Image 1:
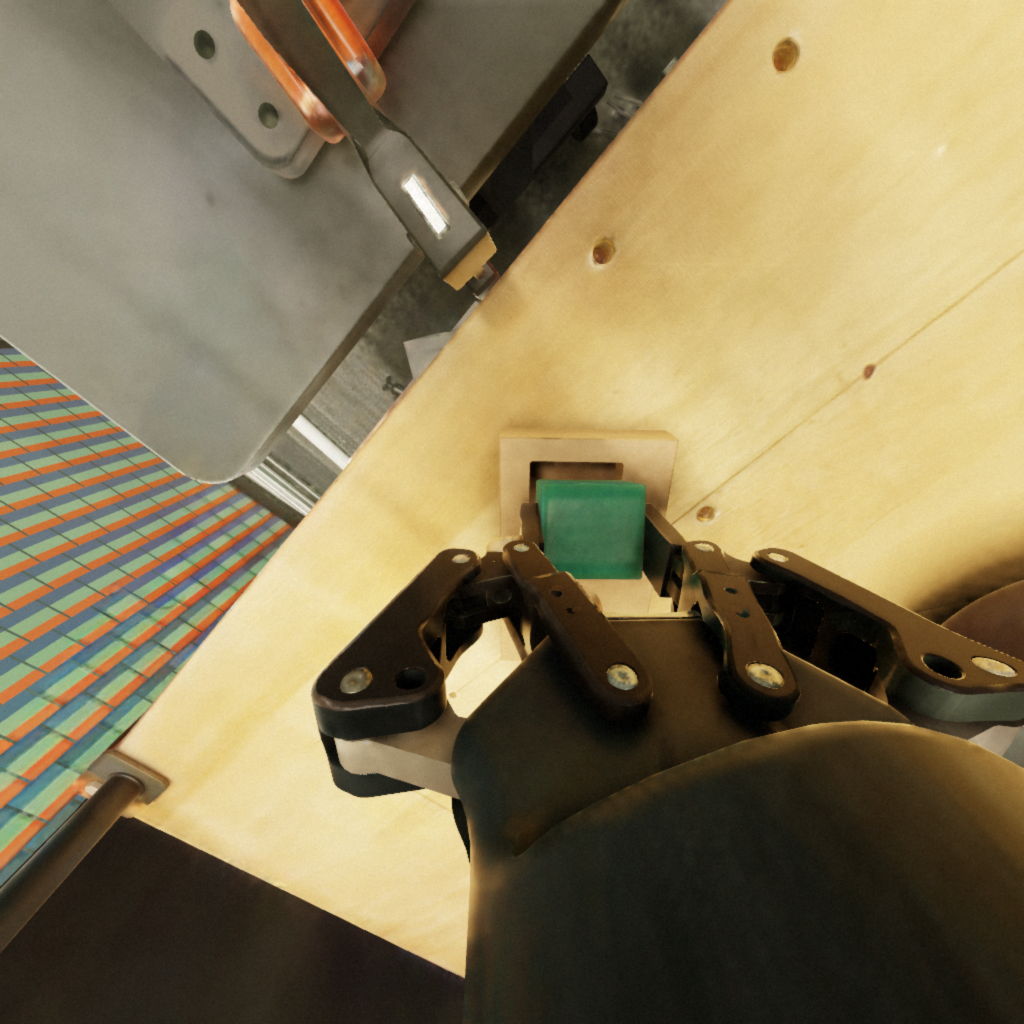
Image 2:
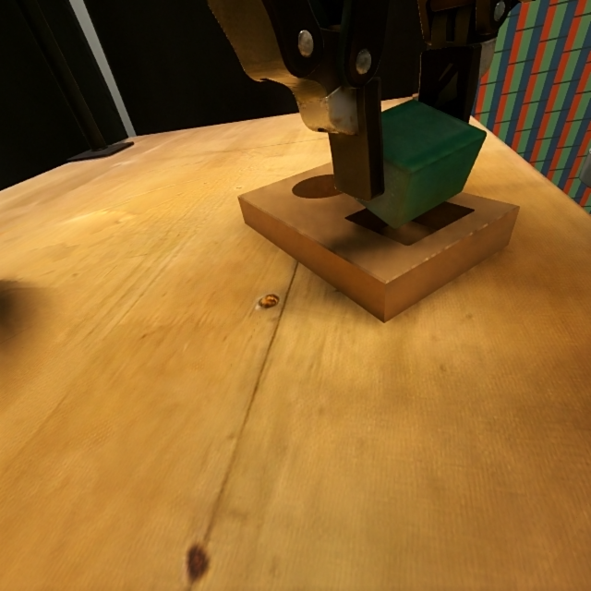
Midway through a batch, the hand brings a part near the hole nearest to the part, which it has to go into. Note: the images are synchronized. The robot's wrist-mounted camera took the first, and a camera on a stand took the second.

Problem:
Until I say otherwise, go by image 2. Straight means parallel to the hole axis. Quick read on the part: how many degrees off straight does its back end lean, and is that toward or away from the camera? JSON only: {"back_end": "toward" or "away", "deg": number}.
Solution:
{"back_end": "toward", "deg": 14}

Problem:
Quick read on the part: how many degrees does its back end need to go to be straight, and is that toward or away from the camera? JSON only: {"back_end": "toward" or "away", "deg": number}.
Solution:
{"back_end": "away", "deg": 14}

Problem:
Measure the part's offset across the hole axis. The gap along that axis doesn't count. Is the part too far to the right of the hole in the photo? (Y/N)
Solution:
N

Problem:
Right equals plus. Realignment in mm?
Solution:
4.6 mm

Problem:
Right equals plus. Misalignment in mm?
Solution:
-4.6 mm

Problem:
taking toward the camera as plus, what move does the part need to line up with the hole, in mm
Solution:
+1.6 mm

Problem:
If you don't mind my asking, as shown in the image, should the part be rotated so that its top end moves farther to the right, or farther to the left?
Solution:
Its top end should move 10° farther to the left.

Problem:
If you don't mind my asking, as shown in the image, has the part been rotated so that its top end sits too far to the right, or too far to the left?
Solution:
Its top end sits 10° too far to the right.

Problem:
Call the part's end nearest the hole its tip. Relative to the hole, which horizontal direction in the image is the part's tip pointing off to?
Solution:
Left
